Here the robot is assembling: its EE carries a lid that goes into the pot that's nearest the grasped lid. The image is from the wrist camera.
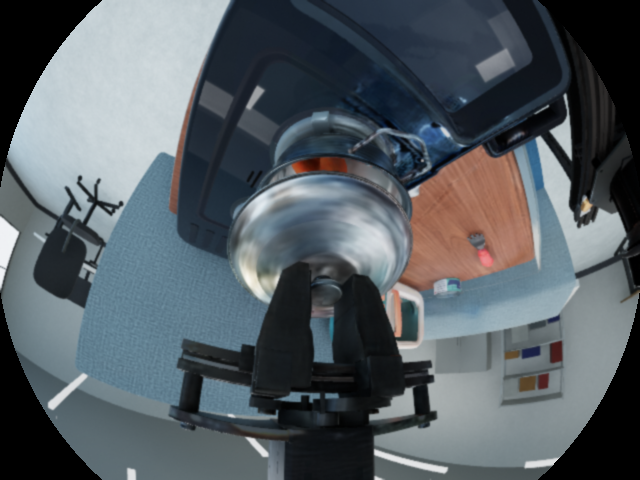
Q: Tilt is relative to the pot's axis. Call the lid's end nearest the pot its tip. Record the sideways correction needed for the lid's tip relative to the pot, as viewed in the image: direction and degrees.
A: Right, 8°

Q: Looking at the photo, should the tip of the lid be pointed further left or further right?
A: It should be pointed further right.

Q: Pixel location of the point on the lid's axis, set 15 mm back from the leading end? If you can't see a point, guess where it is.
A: (323, 282)

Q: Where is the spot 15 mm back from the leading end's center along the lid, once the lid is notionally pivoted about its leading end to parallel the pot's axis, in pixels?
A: (317, 288)

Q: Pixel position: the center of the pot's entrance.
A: (332, 216)

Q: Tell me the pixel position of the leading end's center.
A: (321, 260)

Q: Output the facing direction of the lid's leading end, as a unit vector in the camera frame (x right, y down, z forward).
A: [-0.05, -0.60, 0.80]

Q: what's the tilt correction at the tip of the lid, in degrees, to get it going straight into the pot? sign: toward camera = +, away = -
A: +25°

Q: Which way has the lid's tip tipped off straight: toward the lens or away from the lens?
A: Away from the lens, by 25°.

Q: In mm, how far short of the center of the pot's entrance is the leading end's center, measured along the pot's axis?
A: 36.6 mm

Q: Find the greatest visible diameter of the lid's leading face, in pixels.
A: 183

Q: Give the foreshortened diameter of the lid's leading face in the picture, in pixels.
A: 143

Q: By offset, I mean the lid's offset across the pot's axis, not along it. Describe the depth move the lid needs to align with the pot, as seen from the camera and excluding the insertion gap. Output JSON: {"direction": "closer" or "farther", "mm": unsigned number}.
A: {"direction": "farther", "mm": 13.5}

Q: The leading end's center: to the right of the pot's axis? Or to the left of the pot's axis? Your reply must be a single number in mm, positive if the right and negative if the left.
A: -3.1

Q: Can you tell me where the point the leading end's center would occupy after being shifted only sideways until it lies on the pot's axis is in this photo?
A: (326, 270)
